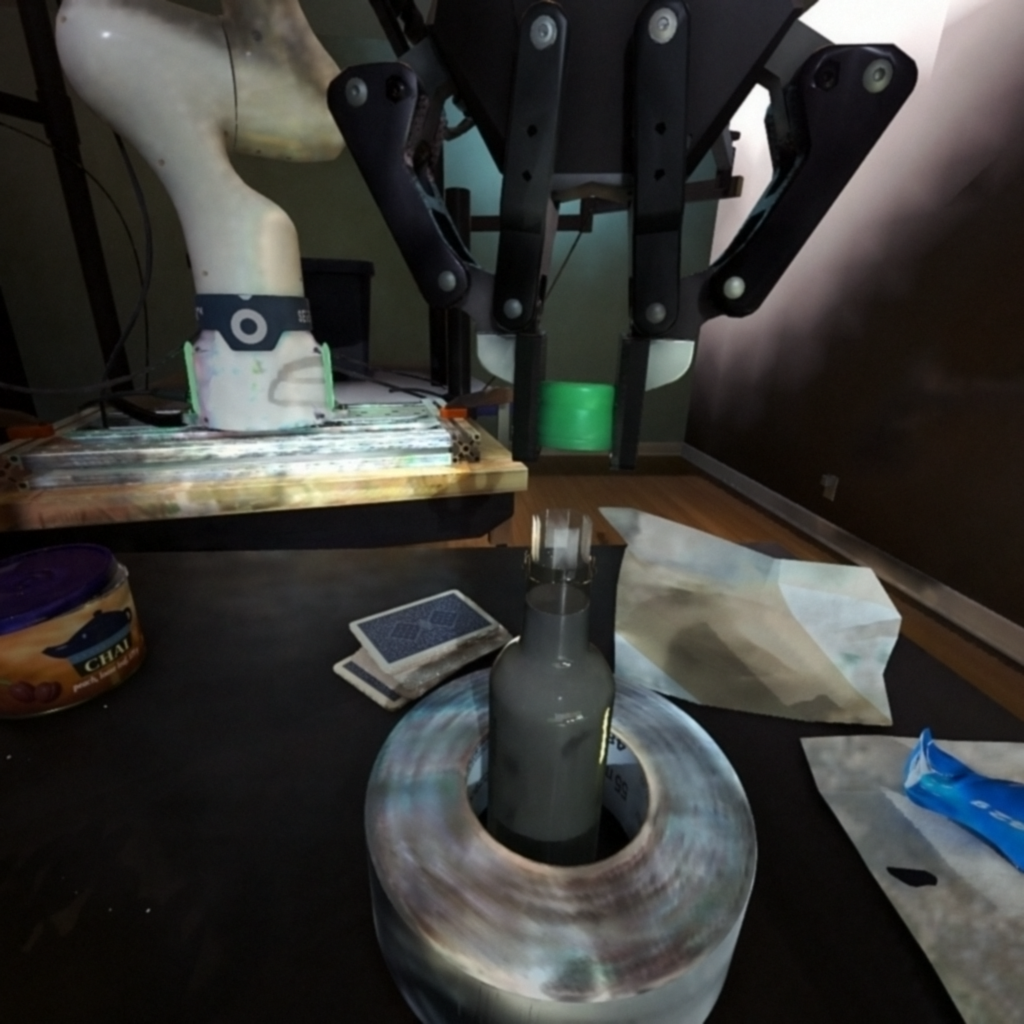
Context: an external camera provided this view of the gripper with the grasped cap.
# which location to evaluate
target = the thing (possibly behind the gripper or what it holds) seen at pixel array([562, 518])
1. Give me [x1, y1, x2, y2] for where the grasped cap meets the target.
[440, 350, 660, 570]
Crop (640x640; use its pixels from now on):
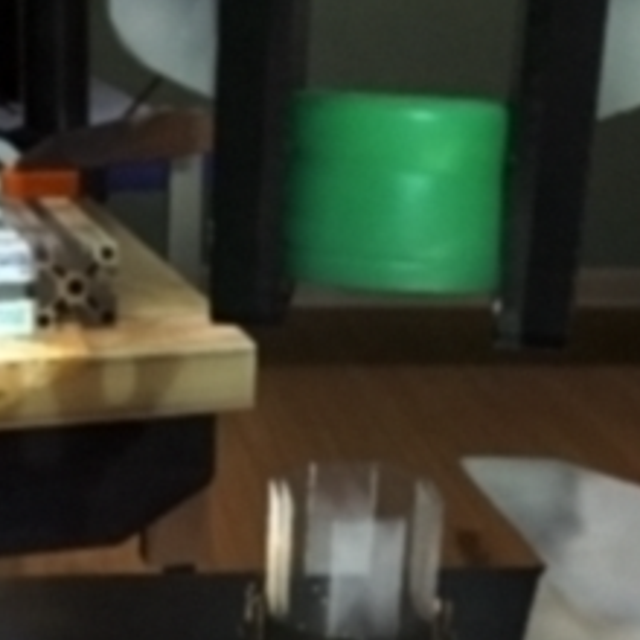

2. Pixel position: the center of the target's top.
(356, 490)

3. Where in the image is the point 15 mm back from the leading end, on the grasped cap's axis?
(401, 132)

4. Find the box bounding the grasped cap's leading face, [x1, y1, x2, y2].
[271, 260, 508, 294]

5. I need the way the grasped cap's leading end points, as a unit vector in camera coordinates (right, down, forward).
[-0.05, 0.97, 0.25]

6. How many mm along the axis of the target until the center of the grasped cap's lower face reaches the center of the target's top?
27.2 mm

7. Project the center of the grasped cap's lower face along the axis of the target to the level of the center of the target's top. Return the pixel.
(373, 512)

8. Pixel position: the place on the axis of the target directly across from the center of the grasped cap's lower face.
(371, 262)

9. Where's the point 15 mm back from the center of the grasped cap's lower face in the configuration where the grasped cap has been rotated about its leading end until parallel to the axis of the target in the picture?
(399, 133)

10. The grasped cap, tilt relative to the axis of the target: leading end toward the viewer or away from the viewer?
Toward

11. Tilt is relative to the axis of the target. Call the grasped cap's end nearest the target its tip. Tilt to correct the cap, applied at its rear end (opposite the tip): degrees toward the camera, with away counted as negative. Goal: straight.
6.5°

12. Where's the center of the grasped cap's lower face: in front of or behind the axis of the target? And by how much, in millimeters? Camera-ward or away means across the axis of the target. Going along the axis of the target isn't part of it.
In front, 6.3 mm

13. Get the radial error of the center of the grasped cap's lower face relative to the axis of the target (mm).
6.6 mm
